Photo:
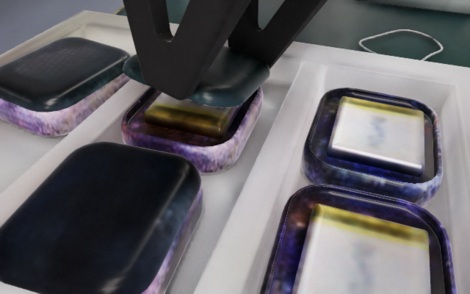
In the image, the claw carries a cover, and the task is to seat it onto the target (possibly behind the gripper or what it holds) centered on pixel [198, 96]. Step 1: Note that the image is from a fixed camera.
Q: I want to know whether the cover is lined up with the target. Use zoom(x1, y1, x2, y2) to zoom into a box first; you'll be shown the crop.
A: zoom(60, 0, 300, 240)
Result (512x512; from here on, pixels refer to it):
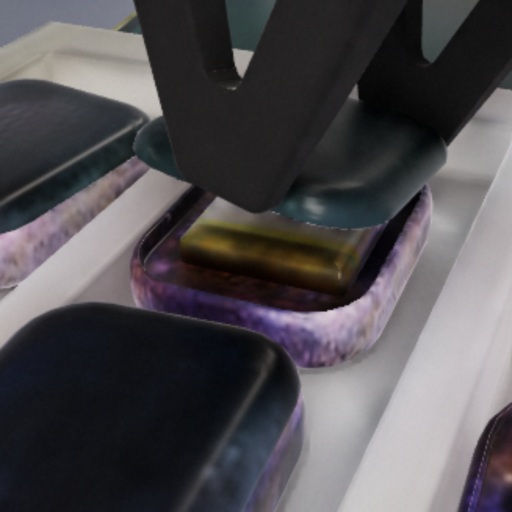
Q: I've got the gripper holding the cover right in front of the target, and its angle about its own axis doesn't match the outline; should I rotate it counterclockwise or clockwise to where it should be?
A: Rotate it 3° counterclockwise.
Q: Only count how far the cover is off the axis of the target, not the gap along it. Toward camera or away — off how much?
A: 2 mm away from the camera.
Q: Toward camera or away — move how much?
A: 2 mm toward the camera.
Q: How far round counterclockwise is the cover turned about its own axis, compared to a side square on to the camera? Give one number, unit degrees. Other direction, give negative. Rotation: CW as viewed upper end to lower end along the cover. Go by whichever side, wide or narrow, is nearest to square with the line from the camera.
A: -21
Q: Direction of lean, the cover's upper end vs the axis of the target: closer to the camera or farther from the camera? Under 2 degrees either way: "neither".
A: Farther
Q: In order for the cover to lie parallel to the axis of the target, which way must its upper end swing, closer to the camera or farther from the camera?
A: Closer
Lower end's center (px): [302, 150]
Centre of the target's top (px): [295, 204]
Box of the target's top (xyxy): [173, 148, 404, 273]
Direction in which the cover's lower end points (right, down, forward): [-0.20, 0.84, 0.50]
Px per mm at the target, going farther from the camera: 3.4
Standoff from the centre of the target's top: 9 mm
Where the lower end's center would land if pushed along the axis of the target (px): [304, 199]
